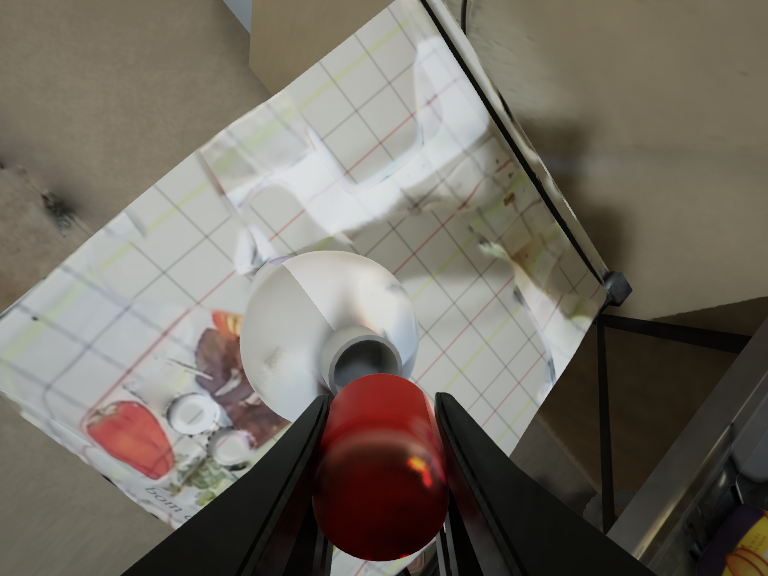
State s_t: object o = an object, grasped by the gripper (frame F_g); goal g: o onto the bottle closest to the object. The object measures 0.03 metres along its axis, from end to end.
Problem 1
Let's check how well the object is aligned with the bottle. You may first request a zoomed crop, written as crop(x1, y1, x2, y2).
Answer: crop(220, 266, 530, 576)
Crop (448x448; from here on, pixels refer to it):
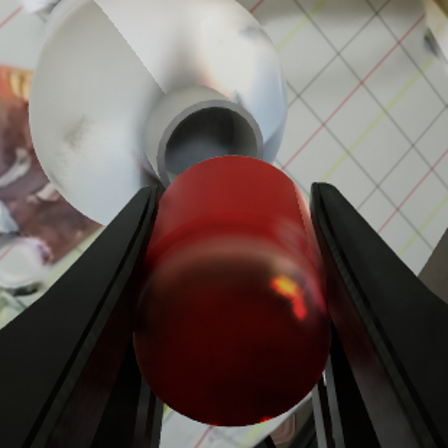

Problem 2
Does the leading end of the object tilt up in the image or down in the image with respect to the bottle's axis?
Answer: up

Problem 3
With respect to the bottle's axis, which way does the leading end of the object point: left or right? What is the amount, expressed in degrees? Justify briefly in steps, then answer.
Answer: Leading end at (233, 225)
30 mm back along its center line: (233, 351)
If it were straight, that would be at (311, 327)
The difference has a component of 74.7 px left
At about 7.49 px/mm, that's 74.7 / 7.49 = 10.0 mm
Its tail end leans asin(10.0 / 30) = 19° that way, so its leading end points right
Final answer: right, 19°

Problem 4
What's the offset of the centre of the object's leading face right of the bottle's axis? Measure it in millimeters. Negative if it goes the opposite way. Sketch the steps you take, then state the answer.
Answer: Leading end at (233, 225), bottle at (212, 154)
Gap along the axis ≈ 11.7 mm
Pushed straight on, it lands at (213, 200)
Its miss has a component of 1.1 px right
Scale that way ≈ 4.79 px/mm
Offset = 1.1 / 4.79 = 0.2 mm
Final answer: +0.2

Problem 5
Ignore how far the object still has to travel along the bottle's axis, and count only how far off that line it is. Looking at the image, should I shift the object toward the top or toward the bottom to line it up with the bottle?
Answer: Shift it toward the top of the image.

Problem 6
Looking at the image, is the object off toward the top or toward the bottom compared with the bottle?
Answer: It's off toward the bottom of the image.

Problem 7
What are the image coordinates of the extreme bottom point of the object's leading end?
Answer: (233, 295)

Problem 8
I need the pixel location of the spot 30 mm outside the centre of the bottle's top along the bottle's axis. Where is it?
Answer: (273, 216)

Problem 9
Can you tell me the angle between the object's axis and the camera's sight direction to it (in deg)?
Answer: 29°

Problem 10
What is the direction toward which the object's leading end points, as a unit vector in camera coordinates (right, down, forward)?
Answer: [-0.01, -0.16, 0.99]

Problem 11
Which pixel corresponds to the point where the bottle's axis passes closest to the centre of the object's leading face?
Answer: (231, 174)
